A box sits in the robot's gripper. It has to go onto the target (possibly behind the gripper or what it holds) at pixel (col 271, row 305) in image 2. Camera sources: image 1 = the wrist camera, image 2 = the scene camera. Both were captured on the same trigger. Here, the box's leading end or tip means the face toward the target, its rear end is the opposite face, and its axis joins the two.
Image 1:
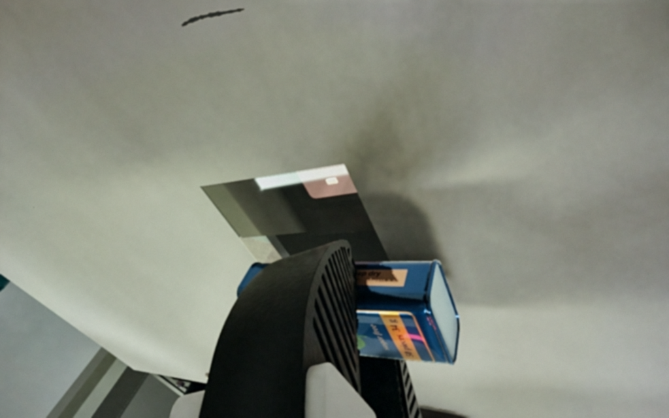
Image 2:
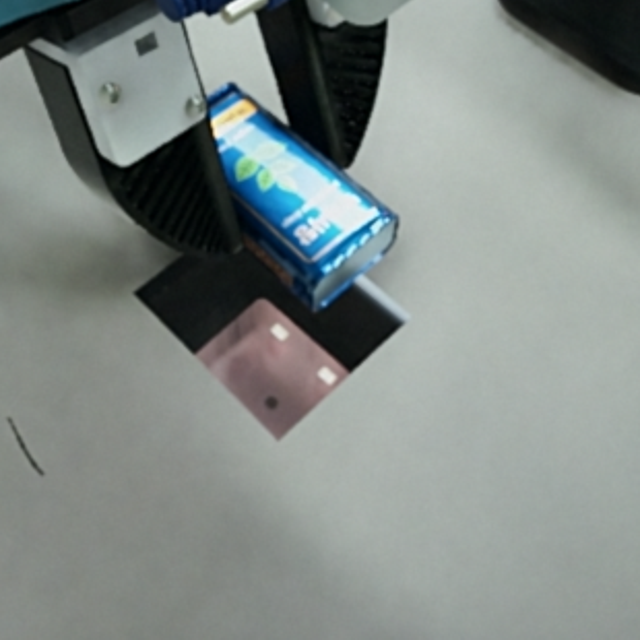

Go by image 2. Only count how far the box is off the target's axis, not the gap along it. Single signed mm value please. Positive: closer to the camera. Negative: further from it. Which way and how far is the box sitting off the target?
-30
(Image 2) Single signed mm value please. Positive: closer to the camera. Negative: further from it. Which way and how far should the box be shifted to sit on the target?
30
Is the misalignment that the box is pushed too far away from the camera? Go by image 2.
Yes
